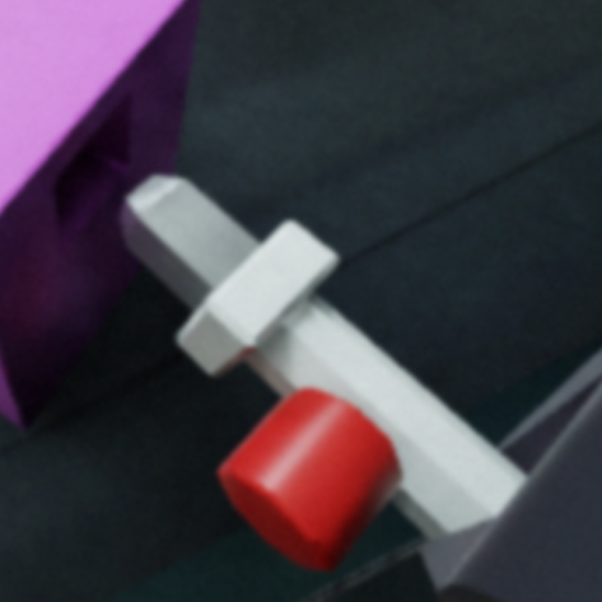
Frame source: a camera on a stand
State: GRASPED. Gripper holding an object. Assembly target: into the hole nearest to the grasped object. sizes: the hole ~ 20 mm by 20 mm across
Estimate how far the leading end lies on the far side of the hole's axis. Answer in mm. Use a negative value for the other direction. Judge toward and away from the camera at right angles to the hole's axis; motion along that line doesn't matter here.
3

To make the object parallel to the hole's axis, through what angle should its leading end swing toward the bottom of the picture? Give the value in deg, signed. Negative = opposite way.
15
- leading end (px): (135, 195)
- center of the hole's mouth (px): (95, 175)
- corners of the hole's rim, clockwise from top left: (132, 86), (127, 170), (60, 256), (53, 181)
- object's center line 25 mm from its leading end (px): (269, 318)
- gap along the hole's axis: 6 mm
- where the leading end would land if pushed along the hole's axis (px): (100, 178)
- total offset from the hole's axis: 3 mm
